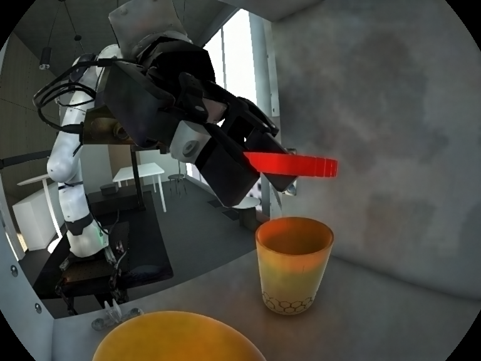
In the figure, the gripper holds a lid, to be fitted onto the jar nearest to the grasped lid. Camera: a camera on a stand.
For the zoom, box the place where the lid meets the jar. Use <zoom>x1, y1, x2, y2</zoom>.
<zoom>190, 110, 390, 310</zoom>
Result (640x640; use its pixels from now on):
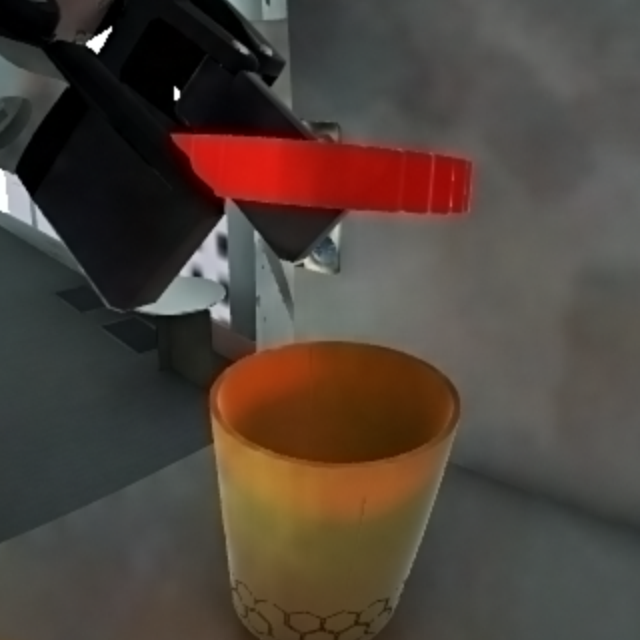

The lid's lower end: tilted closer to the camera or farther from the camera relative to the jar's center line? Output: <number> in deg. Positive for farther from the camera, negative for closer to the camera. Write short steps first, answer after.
If it were straight, the lid would be seen about 79° from end-on
It's seen about 87° from end-on
Its upper end leans 87 - 79 = 8° farther from the camera, so its lower end points closer to the camera
Answer: -8

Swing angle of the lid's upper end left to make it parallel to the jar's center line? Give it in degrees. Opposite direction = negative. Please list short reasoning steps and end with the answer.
Lower end at [309, 195]
10 mm back along its center line: [314, 131]
If it were straight, that would be at [308, 131]
The difference has a component of 5.5 px right
At about 6.36 px/mm, that's 5.5 / 6.36 = 0.9 mm
Its upper end leans asin(0.9 / 10) = 5° that way, so its lower end points left
Answer: 5
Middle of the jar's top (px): [336, 392]
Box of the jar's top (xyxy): [209, 340, 460, 467]
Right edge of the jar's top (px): [460, 393]
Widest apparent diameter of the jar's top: 250 px
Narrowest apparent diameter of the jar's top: 127 px
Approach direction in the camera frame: [0.06, 0.97, 0.23]
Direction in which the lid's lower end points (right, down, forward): [-0.06, 0.99, 0.12]
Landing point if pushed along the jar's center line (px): [306, 394]
